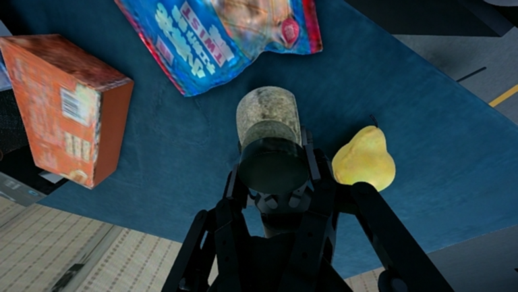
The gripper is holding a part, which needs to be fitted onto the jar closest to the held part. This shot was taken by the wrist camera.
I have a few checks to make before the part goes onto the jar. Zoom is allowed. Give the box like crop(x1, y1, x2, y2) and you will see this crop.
crop(230, 100, 330, 200)
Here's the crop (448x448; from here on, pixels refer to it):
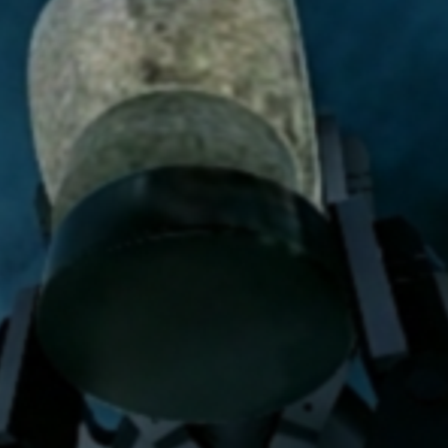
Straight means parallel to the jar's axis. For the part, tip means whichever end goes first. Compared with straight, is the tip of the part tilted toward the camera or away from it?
The tip is tilted 6° toward the camera.
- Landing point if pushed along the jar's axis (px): (193, 250)
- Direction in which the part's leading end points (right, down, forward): [0.07, -0.68, 0.73]
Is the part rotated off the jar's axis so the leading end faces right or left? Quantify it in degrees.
1° left
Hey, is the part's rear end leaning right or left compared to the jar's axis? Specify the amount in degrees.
1° right
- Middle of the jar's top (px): (176, 239)
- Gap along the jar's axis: 7 mm
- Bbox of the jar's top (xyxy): [50, 128, 305, 328]
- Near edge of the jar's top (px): (179, 127)
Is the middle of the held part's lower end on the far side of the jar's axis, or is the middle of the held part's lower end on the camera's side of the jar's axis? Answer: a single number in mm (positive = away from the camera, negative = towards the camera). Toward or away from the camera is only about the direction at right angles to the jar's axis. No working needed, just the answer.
3
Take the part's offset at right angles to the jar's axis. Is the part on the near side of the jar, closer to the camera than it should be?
No
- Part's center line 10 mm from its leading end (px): (192, 310)
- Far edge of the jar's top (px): (173, 329)
